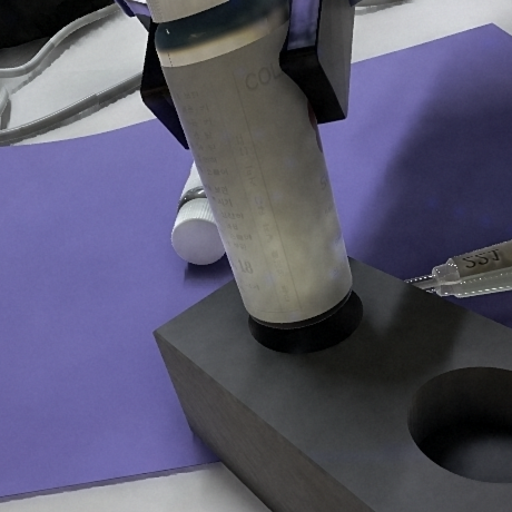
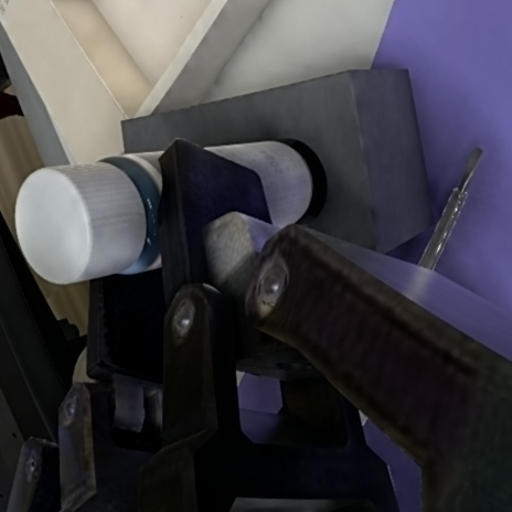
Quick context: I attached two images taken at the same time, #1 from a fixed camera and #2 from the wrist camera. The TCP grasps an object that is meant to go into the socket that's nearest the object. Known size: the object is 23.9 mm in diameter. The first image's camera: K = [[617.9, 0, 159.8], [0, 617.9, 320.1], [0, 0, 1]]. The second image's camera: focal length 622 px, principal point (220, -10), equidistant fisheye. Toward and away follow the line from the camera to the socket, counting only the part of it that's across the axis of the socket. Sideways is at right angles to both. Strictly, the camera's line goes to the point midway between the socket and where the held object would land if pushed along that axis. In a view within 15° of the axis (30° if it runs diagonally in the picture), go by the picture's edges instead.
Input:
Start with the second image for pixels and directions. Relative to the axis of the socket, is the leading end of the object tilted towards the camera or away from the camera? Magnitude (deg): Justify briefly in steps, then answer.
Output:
Leading end at (276, 184)
50 mm back along its center line: (153, 209)
If it were straight, that would be at (137, 214)
The difference has a component of 16.5 px towards the camera
At about 3.14 px/mm, that's 16.5 / 3.14 = 5.3 mm
Its tail end leans asin(5.3 / 50) = 6° that way, so its leading end points away from the camera
=> 6° away
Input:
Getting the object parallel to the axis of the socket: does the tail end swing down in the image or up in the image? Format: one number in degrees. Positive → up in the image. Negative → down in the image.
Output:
0
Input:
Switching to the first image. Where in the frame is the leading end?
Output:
(299, 299)
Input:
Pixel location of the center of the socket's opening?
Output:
(304, 314)
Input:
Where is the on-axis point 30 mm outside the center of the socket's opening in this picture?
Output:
(283, 200)
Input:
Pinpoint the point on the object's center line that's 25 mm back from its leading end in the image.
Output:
(271, 200)
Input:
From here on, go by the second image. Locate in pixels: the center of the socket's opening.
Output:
(287, 183)
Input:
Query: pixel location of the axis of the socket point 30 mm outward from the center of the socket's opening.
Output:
(215, 200)
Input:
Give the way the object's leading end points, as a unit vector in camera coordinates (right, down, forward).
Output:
[0.57, 0.15, 0.80]
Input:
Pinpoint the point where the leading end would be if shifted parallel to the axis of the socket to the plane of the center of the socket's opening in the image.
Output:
(286, 181)
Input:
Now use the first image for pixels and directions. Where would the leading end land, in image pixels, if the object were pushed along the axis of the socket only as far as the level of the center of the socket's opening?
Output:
(302, 315)
